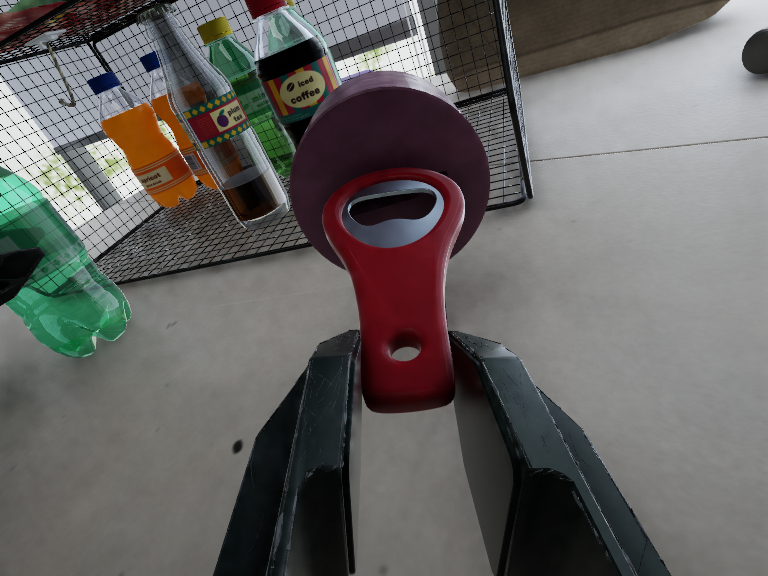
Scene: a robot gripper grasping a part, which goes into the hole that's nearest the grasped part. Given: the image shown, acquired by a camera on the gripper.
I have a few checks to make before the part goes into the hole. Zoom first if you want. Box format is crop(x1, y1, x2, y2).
crop(190, 40, 640, 490)
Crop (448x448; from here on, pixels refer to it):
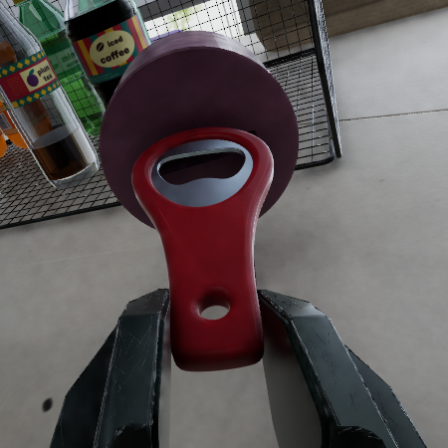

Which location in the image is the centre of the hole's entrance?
(199, 155)

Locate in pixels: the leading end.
(198, 132)

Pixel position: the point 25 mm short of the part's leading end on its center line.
(201, 170)

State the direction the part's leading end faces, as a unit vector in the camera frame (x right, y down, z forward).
[-0.04, -0.69, 0.72]

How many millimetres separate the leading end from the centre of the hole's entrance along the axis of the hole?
3 mm

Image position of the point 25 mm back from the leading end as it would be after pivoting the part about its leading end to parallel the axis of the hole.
(201, 157)

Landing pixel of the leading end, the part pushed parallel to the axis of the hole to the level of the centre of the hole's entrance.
(198, 130)

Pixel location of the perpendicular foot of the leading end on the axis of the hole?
(199, 158)

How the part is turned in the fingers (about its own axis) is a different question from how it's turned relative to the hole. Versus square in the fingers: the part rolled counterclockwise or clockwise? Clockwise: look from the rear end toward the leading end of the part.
counterclockwise

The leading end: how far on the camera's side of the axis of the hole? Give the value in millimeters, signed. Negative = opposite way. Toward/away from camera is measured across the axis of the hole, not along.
10

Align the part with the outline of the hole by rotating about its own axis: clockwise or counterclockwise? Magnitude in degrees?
8° counterclockwise

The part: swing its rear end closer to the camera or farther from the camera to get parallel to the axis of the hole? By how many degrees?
11° closer

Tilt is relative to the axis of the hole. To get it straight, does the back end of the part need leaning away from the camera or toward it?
Toward the camera
